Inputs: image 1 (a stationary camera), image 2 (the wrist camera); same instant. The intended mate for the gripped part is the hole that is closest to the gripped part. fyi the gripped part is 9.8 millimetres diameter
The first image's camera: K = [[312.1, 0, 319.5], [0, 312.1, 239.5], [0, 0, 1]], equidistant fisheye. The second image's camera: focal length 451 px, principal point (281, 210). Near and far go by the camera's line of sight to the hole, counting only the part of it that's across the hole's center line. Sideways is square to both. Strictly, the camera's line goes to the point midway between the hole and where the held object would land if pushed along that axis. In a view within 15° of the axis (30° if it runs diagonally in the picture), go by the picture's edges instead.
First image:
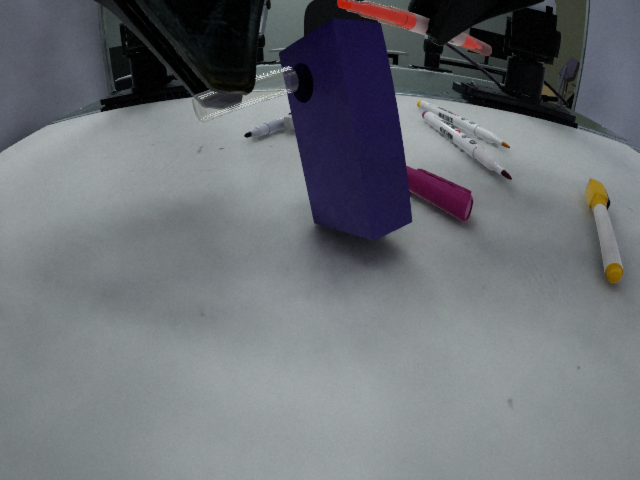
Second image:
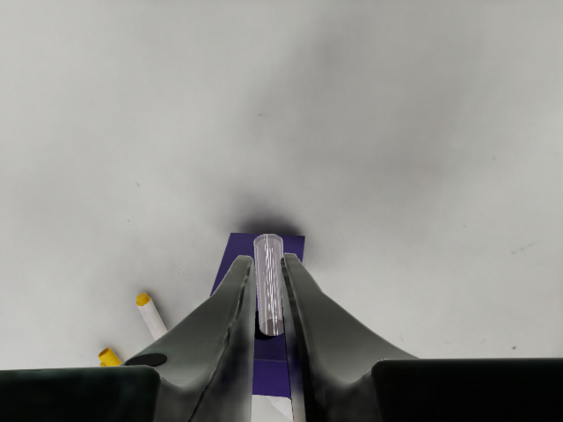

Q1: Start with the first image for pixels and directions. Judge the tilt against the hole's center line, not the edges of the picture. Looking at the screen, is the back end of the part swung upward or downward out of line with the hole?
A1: downward
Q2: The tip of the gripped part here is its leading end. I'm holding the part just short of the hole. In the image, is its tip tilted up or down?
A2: Up
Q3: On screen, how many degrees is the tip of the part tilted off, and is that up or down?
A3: 8°, up
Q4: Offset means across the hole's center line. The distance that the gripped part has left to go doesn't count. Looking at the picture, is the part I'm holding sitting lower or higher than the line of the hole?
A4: higher
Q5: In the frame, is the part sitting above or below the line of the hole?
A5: Above
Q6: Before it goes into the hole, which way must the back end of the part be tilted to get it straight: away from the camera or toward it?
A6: The back end must be tilted 3° away from the camera.
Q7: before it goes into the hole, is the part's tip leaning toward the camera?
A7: no
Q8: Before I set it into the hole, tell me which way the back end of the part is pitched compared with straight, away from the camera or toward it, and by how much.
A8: Toward the camera by 3°
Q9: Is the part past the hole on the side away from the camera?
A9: Yes
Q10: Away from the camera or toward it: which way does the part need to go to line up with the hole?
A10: toward
